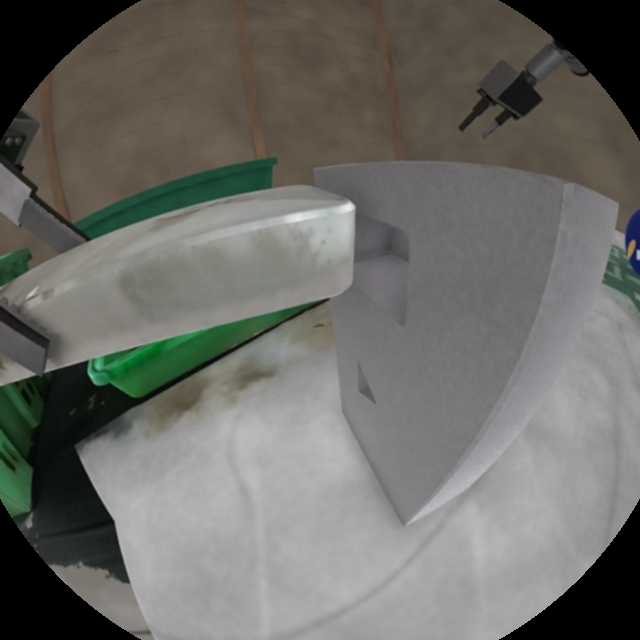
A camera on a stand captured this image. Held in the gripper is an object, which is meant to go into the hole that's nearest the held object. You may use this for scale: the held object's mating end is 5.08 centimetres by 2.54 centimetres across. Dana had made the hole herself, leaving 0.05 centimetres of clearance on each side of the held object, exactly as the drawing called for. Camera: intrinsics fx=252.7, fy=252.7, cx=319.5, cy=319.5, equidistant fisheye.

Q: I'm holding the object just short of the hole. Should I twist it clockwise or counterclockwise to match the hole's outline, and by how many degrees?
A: Counterclockwise, 6 degrees.
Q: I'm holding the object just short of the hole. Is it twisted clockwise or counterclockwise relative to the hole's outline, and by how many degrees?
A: Clockwise, 6 degrees.
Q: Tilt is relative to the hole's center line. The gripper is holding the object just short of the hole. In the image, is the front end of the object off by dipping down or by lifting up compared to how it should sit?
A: down
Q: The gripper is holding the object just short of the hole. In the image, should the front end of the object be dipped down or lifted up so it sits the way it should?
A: up
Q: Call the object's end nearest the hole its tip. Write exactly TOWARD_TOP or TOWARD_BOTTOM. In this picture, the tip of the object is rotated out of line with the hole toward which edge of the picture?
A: TOWARD_BOTTOM
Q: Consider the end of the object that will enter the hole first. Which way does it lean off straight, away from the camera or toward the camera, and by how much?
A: Away from the camera, 3°
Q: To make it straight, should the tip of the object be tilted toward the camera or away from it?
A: The tip should be tilted 3° toward the camera.
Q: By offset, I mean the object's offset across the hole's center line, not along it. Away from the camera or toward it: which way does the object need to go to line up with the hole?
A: toward
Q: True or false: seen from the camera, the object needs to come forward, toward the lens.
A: True
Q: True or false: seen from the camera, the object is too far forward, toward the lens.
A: False
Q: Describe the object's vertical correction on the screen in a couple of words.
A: Move it down
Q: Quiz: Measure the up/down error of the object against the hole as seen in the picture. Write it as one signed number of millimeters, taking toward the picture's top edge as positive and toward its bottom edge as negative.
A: +11 mm
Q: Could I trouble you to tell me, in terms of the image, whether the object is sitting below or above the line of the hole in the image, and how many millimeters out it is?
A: Above, 11 mm
